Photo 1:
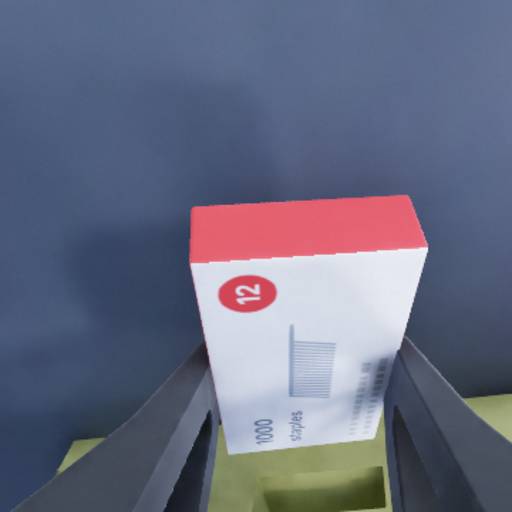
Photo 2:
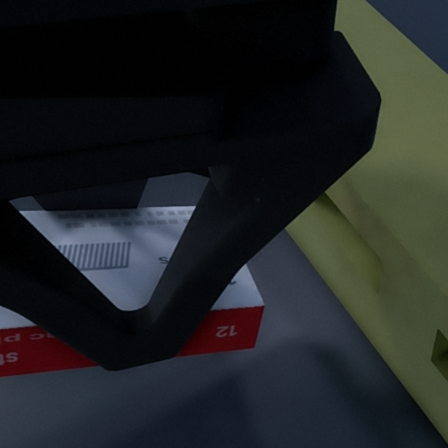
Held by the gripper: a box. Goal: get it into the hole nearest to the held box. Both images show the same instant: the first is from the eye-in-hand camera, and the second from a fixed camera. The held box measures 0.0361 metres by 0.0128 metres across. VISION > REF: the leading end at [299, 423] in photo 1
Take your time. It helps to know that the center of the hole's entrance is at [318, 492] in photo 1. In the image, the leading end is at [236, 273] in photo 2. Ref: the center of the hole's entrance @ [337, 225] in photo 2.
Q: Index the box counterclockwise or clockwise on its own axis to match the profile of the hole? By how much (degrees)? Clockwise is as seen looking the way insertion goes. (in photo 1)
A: clockwise, 8°
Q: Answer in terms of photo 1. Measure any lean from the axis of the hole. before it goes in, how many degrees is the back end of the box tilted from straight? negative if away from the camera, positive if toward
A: +20°
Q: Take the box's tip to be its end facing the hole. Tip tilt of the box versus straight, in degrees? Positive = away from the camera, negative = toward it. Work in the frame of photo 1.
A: +20°
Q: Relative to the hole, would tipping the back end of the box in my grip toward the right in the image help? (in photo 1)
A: No
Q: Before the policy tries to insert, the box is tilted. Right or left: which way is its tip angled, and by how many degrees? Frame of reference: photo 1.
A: Left, 8 degrees
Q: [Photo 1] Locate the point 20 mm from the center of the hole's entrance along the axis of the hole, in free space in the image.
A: [304, 442]
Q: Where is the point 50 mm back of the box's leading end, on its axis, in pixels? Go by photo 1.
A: [304, 296]
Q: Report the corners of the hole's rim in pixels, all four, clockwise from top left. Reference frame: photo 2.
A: [297, 159], [382, 260], [378, 295], [299, 195]
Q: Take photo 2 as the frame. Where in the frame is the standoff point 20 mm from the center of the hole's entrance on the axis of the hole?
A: [264, 260]
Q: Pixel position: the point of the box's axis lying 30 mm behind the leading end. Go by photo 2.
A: [101, 282]
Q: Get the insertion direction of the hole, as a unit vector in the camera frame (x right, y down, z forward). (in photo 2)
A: [0.85, -0.41, 0.33]
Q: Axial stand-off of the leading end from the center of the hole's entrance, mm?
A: 27 mm
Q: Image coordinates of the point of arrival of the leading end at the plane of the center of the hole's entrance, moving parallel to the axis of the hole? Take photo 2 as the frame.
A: [337, 225]
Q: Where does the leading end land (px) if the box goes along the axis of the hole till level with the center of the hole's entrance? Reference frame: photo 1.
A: [318, 492]
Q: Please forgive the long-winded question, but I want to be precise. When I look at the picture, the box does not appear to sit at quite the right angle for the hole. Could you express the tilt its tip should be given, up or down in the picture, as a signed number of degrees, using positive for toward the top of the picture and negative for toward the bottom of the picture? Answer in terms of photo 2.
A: +21°
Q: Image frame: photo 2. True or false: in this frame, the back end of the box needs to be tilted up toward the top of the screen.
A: False
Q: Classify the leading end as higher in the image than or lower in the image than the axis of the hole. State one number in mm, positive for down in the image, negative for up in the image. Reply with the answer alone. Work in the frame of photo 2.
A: 0
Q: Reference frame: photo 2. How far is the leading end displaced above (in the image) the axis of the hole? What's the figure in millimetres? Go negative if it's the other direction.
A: 0
